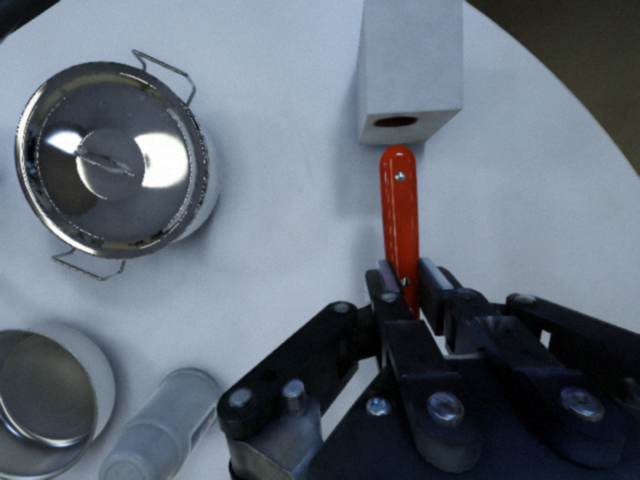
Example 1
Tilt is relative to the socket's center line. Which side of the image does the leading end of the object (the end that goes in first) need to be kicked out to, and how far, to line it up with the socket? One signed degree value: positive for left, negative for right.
-1.5°
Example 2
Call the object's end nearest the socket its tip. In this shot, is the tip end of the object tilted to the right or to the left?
It's tilted to the left.
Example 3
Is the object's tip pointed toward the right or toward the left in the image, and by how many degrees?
Toward the left, 1.5°
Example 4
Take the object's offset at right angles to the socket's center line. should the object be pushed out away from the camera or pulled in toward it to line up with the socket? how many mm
pushed out away from the camera, 3 mm
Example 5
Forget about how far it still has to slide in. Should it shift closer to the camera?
No
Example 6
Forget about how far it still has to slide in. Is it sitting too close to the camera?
Yes
